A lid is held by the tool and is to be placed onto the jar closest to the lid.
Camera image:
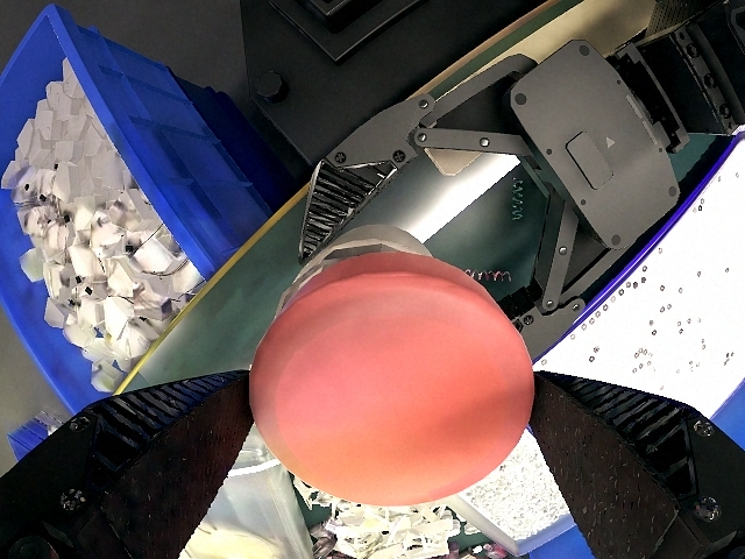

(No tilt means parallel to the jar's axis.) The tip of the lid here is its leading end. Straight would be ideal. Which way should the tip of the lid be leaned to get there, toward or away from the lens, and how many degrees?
Away from the lens, 3°
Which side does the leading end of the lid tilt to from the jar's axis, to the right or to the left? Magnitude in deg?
Left, 1 degree
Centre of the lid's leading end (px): (391, 370)
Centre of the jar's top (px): (366, 354)
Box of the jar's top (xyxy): [269, 255, 467, 434]
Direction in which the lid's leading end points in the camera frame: [0.05, -0.28, 0.96]
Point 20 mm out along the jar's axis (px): (362, 382)
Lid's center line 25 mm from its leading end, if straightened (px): (390, 413)
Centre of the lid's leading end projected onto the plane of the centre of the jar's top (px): (391, 356)
